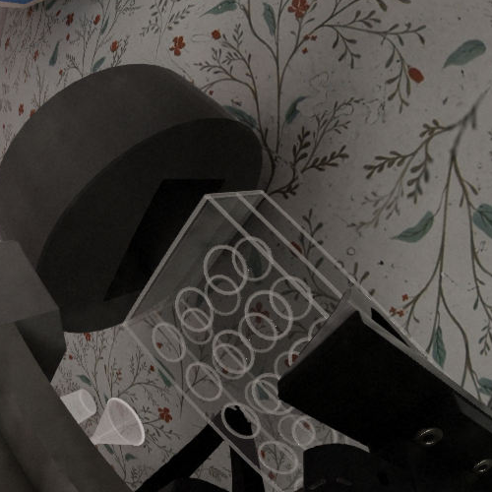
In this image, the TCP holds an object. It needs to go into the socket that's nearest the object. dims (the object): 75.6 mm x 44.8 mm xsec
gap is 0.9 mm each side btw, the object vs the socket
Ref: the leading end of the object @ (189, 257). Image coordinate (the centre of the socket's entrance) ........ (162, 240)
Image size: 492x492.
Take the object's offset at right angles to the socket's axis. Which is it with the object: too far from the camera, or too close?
Too close to the camera, 19.1 mm.
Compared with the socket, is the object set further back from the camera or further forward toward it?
Further forward
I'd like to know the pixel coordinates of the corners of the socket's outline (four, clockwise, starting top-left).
(163, 178), (226, 179), (162, 282), (102, 301)
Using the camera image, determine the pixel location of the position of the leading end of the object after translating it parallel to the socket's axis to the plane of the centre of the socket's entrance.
(156, 221)
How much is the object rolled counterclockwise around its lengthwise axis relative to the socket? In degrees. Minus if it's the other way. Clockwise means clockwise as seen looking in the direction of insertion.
-1
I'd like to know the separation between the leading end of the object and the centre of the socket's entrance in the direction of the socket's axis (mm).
24.7
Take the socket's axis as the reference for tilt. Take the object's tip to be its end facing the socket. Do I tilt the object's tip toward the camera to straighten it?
No.
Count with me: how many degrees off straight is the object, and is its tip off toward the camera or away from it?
3 degrees, toward the camera.
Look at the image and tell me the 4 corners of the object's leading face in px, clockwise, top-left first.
(204, 193), (262, 189), (180, 298), (120, 325)
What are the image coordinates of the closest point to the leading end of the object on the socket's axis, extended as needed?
(192, 275)
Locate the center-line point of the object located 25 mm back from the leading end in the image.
(228, 299)
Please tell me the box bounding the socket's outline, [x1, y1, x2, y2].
[102, 178, 226, 301]
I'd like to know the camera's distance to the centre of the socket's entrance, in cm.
19.2 cm
